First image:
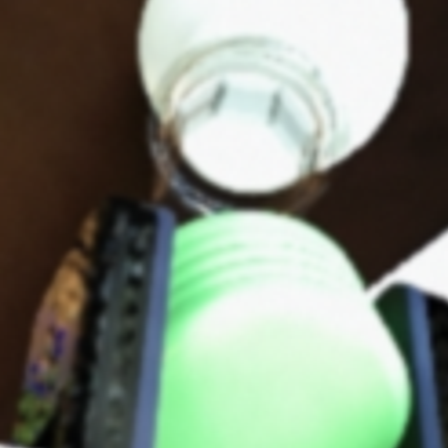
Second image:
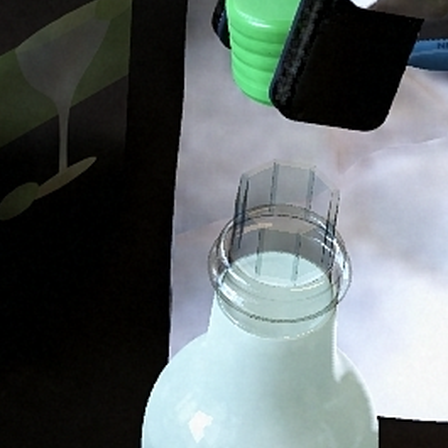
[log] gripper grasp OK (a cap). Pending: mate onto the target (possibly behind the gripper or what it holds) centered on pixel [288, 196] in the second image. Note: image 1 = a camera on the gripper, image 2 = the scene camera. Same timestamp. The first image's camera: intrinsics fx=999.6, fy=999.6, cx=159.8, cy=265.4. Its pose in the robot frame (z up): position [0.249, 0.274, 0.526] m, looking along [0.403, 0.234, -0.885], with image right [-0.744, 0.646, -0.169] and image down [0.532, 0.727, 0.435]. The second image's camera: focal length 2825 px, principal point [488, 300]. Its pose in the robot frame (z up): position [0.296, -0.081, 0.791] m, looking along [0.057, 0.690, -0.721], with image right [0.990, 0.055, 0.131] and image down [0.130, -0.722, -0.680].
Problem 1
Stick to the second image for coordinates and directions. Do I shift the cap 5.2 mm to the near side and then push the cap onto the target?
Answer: No. Tilt the cap's tail end 10 degrees right and 11 degrees to the near side, pivoting on its leading end. Then make that move, and guide it straight on.
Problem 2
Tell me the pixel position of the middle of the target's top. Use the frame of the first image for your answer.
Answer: [230, 186]
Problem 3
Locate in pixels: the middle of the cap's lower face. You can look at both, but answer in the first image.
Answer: [235, 322]
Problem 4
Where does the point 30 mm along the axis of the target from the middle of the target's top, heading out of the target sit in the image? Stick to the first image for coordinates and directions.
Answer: [197, 300]
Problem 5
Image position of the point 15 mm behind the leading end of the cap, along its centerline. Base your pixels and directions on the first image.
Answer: [262, 409]
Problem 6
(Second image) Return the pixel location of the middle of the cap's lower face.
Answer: [302, 74]
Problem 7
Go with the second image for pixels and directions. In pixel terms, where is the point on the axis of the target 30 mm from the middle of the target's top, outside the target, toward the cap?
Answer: [301, 79]
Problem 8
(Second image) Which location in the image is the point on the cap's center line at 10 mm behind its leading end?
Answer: [298, 27]
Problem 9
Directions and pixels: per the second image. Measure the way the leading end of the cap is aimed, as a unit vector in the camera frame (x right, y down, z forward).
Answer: [0.05, 0.81, 0.59]
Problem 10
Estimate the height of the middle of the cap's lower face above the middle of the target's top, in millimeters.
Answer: 26.7 mm
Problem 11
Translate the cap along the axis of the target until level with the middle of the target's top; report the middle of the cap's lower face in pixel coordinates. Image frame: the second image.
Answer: [291, 177]
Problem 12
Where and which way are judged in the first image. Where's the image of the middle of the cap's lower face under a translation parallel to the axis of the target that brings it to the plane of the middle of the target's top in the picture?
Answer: [257, 217]
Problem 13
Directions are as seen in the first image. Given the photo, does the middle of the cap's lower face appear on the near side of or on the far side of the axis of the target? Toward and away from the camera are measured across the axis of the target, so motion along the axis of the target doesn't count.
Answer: far side
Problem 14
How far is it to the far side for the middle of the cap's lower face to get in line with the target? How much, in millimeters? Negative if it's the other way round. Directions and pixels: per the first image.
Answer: -3.2
